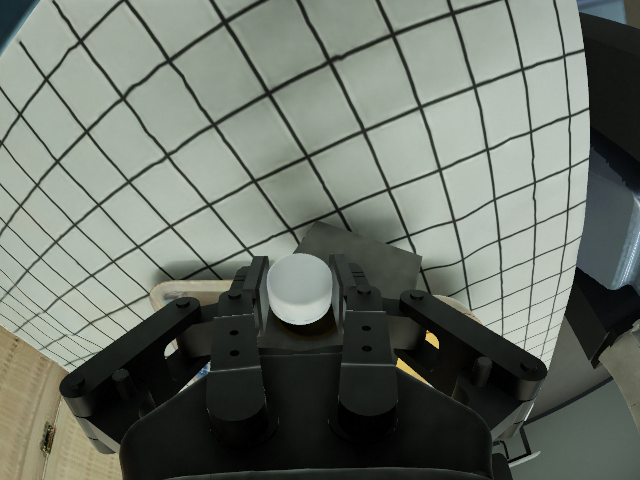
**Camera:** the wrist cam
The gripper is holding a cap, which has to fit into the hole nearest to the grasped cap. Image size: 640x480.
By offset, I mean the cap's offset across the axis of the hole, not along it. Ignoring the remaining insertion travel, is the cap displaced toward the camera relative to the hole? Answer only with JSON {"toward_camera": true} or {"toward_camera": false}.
{"toward_camera": true}

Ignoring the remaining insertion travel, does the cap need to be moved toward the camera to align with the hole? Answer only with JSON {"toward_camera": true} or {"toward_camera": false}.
{"toward_camera": false}

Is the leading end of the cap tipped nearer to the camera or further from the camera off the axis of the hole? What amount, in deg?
further, 7°

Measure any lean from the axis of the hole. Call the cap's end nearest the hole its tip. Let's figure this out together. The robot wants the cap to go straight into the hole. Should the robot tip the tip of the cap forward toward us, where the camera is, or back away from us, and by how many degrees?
Forward toward us, 7 degrees.
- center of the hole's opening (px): (308, 310)
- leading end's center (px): (300, 297)
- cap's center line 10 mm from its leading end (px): (299, 285)
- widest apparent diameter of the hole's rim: 62 px
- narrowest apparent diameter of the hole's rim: 49 px
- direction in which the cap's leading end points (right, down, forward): [-0.03, 0.69, 0.73]
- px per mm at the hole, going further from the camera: 1.5
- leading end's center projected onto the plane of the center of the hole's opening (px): (298, 313)
